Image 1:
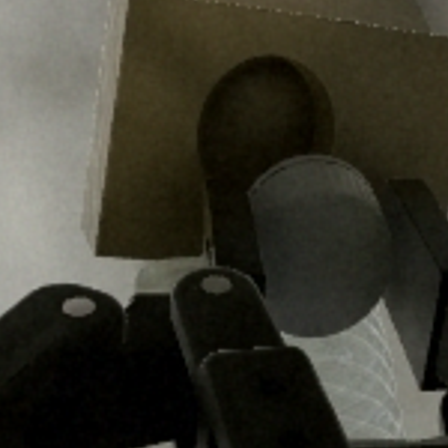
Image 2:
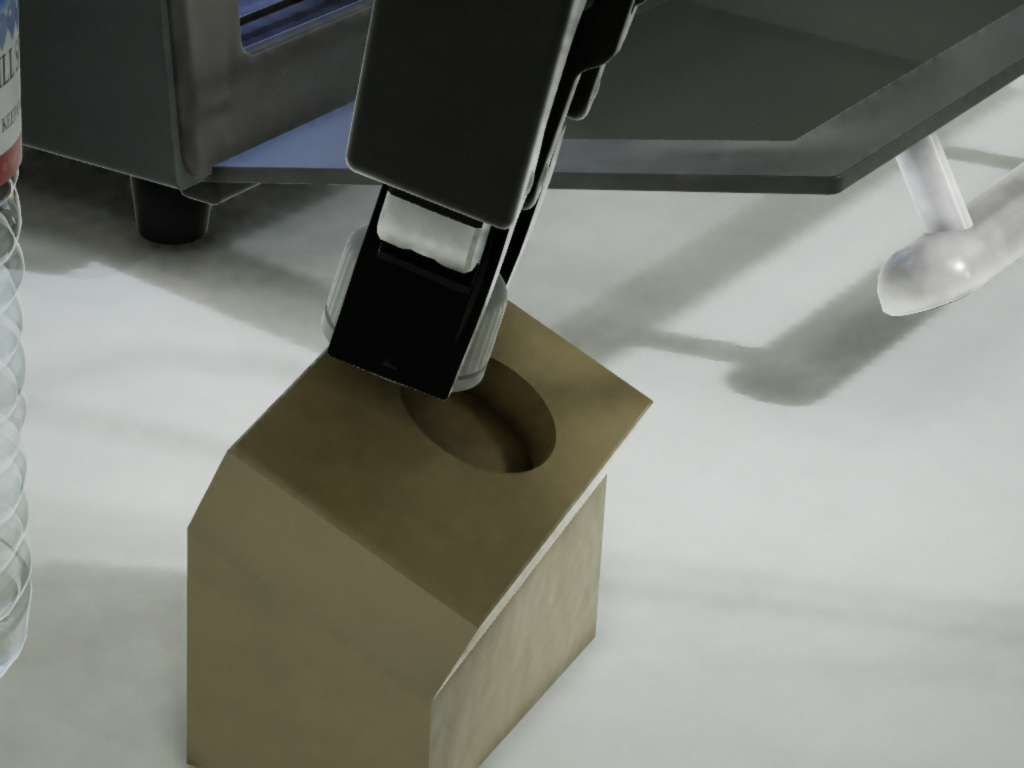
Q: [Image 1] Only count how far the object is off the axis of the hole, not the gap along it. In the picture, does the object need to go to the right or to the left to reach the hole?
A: It needs to go to the left.

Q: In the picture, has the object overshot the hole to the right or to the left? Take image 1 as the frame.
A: It has overshot to the right.

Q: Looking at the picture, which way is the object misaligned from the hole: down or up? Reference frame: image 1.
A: Down

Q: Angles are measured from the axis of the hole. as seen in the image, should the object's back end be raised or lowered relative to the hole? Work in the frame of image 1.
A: it should be raised.

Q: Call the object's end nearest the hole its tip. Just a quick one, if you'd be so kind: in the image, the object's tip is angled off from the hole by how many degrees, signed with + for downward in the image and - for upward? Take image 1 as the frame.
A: -9.0°

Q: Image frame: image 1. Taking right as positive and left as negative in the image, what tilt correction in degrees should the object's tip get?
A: -12.7°

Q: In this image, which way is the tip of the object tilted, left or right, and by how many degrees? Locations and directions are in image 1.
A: Right, 12.7 degrees

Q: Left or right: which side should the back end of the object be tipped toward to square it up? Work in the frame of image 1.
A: Right
